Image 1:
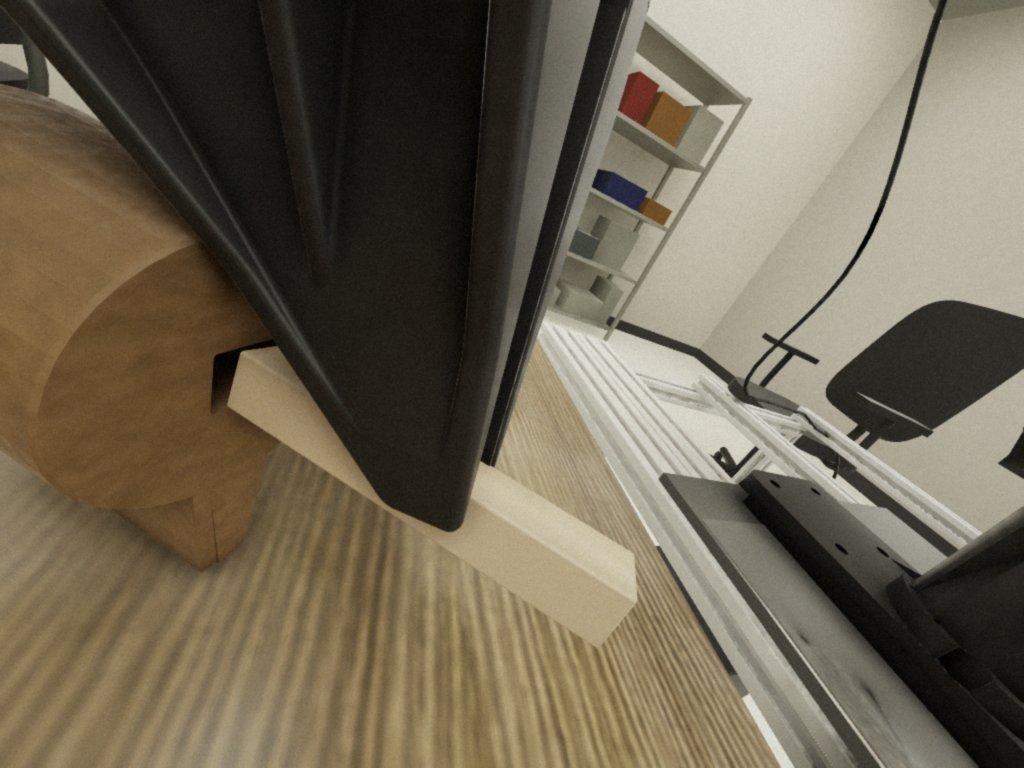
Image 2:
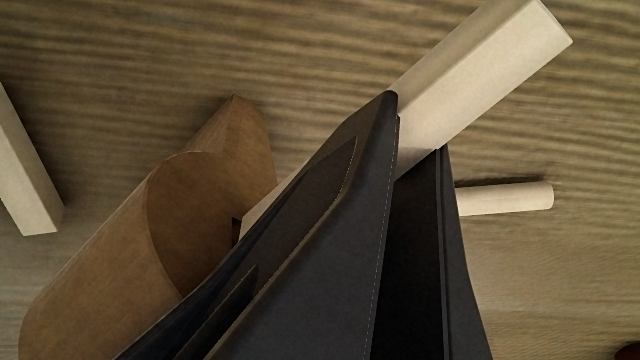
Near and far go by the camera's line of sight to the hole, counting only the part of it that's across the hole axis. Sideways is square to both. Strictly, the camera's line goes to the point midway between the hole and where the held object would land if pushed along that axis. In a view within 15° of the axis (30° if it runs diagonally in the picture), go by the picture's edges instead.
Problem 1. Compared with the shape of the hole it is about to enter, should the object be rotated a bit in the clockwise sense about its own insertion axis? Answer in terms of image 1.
No

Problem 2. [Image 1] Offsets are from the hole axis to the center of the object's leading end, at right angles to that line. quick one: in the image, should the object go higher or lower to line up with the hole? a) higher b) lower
b

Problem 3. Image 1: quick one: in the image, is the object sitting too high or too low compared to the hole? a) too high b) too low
a
